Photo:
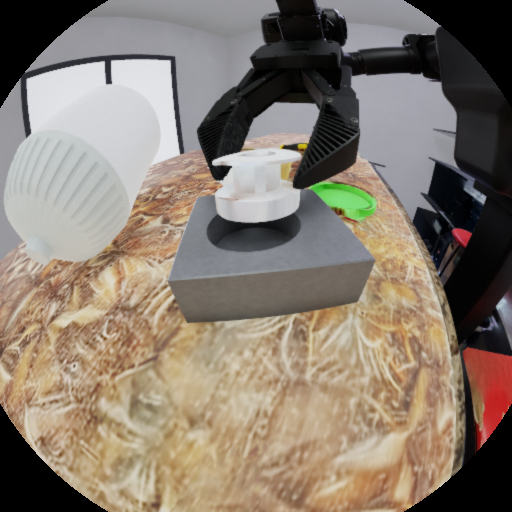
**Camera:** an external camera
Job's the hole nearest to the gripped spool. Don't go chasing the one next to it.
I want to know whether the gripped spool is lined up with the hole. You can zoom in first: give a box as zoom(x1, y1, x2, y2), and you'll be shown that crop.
zoom(170, 130, 320, 280)
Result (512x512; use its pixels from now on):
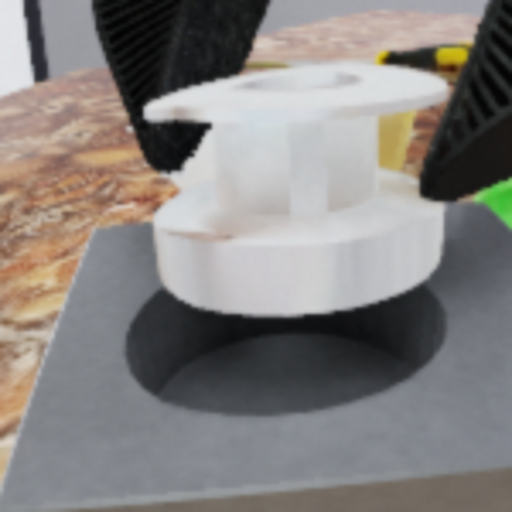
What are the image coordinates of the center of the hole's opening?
(279, 316)
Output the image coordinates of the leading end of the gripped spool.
(294, 247)
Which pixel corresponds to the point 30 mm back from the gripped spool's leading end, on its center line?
(289, 85)
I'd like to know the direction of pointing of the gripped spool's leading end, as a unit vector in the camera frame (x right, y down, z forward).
[0.03, 0.79, 0.61]
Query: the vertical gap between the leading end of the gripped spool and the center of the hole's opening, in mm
4.0 mm
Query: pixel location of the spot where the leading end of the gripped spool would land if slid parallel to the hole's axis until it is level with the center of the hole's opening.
(295, 266)
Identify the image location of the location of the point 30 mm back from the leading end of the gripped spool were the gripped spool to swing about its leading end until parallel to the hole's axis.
(288, 85)
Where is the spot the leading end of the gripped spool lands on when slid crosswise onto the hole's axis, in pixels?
(278, 294)
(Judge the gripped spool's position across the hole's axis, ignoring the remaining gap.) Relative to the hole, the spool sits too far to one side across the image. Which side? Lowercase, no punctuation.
right
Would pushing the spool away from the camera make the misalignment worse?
Yes
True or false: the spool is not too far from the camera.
False
